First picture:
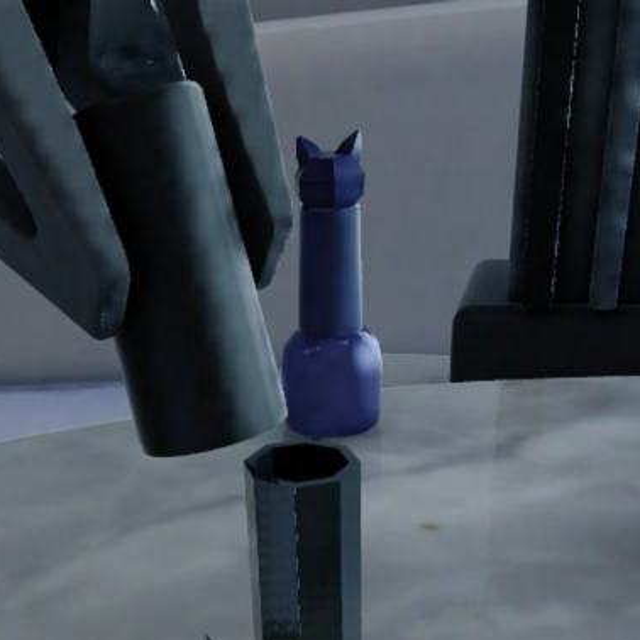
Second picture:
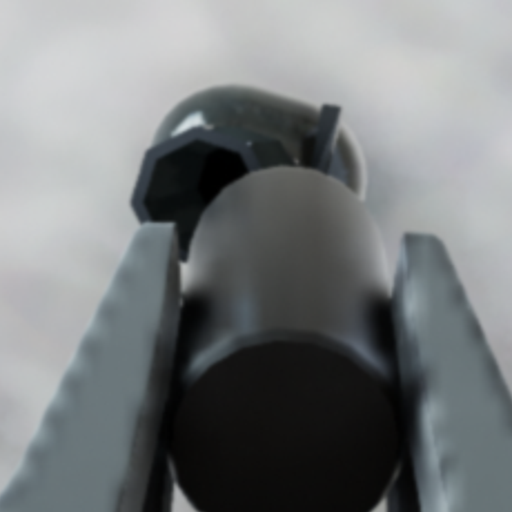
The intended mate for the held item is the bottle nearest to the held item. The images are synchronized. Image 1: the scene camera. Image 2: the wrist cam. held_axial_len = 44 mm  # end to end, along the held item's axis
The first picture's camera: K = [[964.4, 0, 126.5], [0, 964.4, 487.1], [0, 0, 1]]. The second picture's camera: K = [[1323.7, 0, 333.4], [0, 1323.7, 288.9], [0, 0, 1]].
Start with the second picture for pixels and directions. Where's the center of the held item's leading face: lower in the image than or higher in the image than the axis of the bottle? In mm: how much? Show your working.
Leading end at (287, 258), bottle at (201, 198)
Gap along the axis ≈ 5.1 mm
Pushed straight on, it lands at (291, 254)
Its miss has a component of 55.7 px down in the image
Scale that way ≈ 9.03 px/mm
Offset = 55.7 / 9.03 = 6.2 mm
Final answer: 6.2 mm lower
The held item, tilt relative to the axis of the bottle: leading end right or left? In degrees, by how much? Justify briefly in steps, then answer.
Leading end at (287, 258)
30 mm back along its center line: (286, 371)
If it were straight, that would be at (257, 289)
The difference has a component of 27.2 px right
At about 11.73 px/mm, that's 27.2 / 11.73 = 2.3 mm
Its rear end leans asin(2.3 / 30) = 4° that way, so its leading end points left
Final answer: 4 degrees left
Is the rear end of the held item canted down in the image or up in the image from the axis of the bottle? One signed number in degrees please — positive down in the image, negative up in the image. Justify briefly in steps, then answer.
Leading end at (287, 258)
30 mm back along its center line: (286, 371)
If it were straight, that would be at (257, 289)
The difference has a component of 82.9 px down in the image
At about 11.66 px/mm, that's 82.9 / 11.66 = 7.1 mm
Its rear end leans asin(7.1 / 30) = 14° that way, so its leading end points up in the image
Final answer: 14
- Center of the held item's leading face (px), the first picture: (214, 431)
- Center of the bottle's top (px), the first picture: (301, 461)
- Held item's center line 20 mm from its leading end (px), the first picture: (177, 289)
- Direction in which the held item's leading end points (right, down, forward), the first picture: [0.27, 0.93, 0.25]
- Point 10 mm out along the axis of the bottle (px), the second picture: (187, 202)
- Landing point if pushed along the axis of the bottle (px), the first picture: (216, 465)
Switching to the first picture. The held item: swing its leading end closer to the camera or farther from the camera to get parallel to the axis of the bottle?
Farther
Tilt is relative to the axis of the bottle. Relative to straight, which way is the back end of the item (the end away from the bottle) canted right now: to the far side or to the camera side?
Far side
